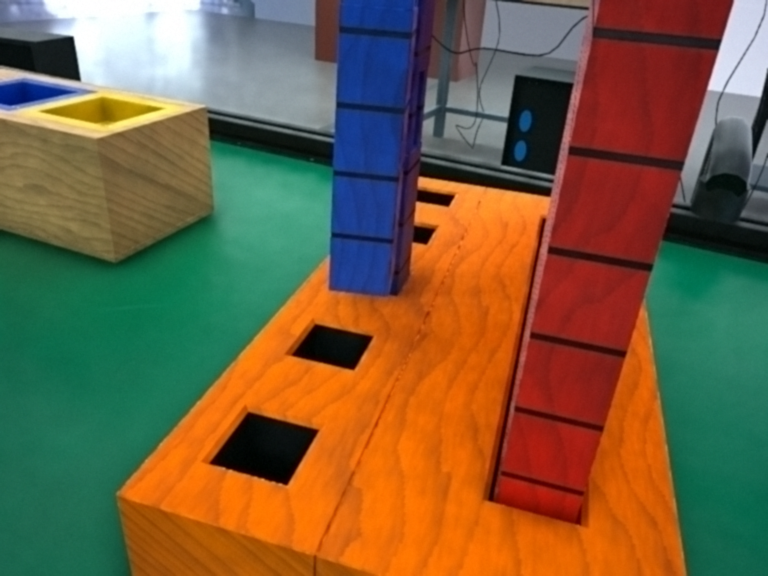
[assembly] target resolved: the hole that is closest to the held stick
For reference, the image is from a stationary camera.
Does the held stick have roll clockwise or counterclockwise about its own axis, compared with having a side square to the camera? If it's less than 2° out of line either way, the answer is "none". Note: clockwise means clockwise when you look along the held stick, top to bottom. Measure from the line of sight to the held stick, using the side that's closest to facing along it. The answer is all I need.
Clockwise
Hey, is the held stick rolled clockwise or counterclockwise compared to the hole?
Counterclockwise
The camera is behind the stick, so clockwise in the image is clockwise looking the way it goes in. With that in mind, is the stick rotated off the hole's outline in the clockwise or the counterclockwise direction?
It's rotated off in the counterclockwise direction.
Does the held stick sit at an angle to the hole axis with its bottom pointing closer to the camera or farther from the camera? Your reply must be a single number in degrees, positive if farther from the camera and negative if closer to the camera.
-2
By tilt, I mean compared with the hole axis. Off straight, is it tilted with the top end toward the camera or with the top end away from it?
Top away
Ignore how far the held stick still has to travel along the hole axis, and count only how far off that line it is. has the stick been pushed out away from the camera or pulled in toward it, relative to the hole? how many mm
pushed out away from the camera, 8.2 mm
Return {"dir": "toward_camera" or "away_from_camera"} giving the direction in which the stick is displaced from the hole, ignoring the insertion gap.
{"dir": "away_from_camera"}
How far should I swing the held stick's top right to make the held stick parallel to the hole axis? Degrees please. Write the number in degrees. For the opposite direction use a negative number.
-1
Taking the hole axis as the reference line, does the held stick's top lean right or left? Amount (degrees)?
Right, 1°
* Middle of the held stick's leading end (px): (362, 281)
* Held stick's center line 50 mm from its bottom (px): (376, 61)
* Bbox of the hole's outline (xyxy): [287, 318, 376, 369]
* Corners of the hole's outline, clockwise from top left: (314, 318), (376, 332), (355, 369), (287, 353)
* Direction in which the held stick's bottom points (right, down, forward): [-0.08, 0.89, 0.45]
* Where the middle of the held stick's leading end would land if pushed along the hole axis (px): (359, 325)
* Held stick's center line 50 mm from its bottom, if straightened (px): (374, 62)
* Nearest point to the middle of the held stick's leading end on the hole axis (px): (335, 297)
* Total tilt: 2°
